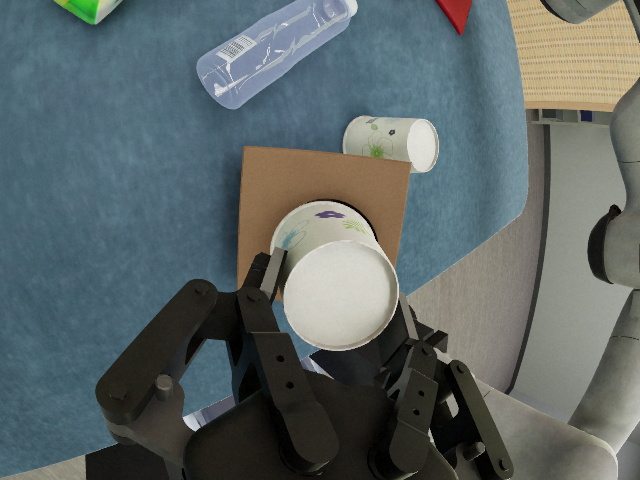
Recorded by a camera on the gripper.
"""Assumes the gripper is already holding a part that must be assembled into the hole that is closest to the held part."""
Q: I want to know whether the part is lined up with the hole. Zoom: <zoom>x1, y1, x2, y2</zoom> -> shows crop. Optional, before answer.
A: <zoom>210, 150, 420, 360</zoom>
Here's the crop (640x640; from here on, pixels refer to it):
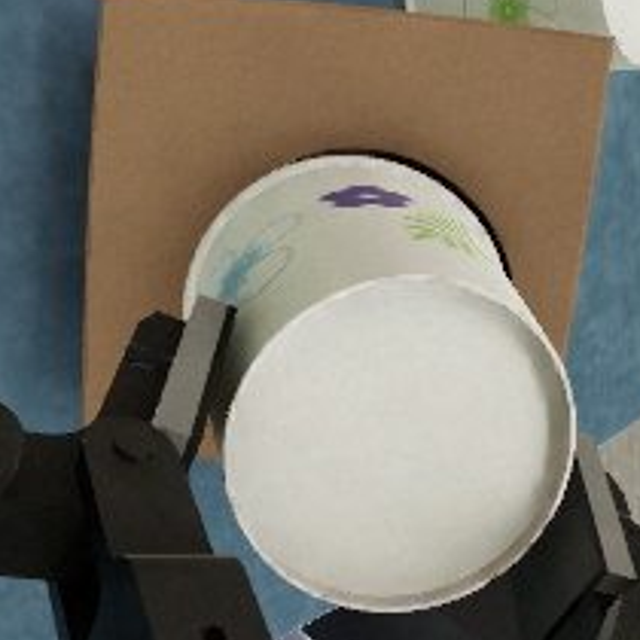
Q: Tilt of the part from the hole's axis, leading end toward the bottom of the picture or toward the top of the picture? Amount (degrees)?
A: 2 degrees down
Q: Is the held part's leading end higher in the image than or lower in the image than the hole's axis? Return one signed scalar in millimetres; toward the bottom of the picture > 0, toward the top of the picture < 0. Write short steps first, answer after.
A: Leading end at x=346, y=315, hole at x=358, y=299
Gap along the axis ≈ 15.1 mm
Pushed straight in, it lands at x=357, y=299
Its miss has a component of 0.9 px toward the top of the picture
Scale that way ≈ 3.91 px/mm
Offset = 0.9 / 3.91 = 0.2 mm
Answer: -0.2
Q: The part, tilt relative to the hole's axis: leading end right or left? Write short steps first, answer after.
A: Leading end at x=346, y=315
50 mm back along its center line: x=373, y=381
If it were straight, that would be at x=296, y=390
The difference has a component of 75.1 px right
At about 5.44 px/mm, that's 75.1 / 5.44 = 13.8 mm
Its back end leans asin(13.8 / 50) = 16° that way, so its leading end points left
Answer: left
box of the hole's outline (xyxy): [210, 148, 512, 439]
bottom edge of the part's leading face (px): x=346, y=466
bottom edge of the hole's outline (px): x=357, y=442
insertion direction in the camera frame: [0.19, -0.23, 0.95]
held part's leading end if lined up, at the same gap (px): x=347, y=316
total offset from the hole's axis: 0.3 mm
